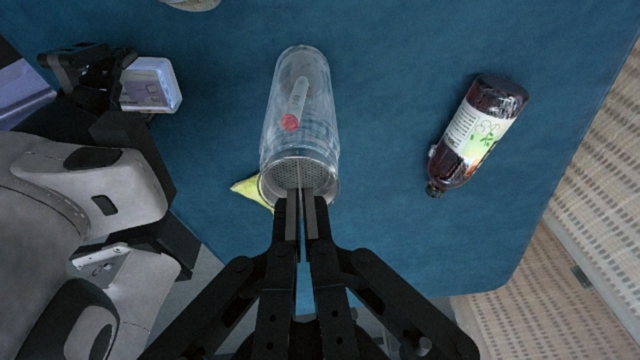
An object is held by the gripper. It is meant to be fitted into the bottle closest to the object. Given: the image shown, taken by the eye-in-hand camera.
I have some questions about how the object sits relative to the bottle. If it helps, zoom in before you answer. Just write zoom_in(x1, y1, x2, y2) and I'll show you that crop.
zoom_in(240, 40, 450, 250)
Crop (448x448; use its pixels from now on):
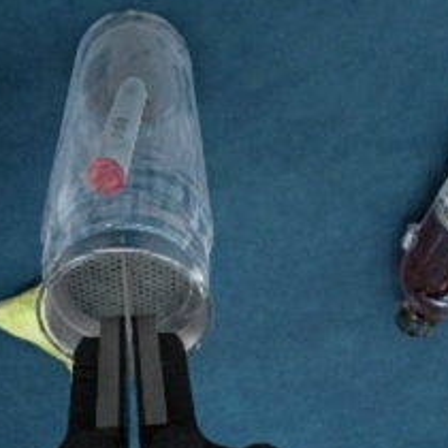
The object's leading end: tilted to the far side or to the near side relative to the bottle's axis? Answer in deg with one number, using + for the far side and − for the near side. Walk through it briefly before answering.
Leading end at (127, 286)
10 mm back along its center line: (126, 309)
If it were straight, that would be at (126, 309)
The difference has a component of 0.4 px to the near side
At about 2.4 px/mm, that's 0.4 / 2.4 = 0.2 mm
Its rear end leans asin(0.2 / 10) = 1° that way, so its leading end points to the far side
Answer: 1
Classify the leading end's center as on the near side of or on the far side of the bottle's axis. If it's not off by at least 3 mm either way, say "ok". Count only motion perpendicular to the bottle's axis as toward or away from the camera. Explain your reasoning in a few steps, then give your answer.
Leading end at (127, 286), bottle at (125, 288)
Gap along the axis ≈ 22.7 mm
Pushed straight in, it lands at (129, 239)
Its miss has a component of 49.2 px to the near side
Scale that way ≈ 2.19 px/mm
Offset = 49.2 / 2.19 = 22.5 mm
Answer: near side
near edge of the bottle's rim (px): (127, 228)
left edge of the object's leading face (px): (54, 283)
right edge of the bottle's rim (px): (200, 291)
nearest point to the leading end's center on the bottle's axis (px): (124, 335)
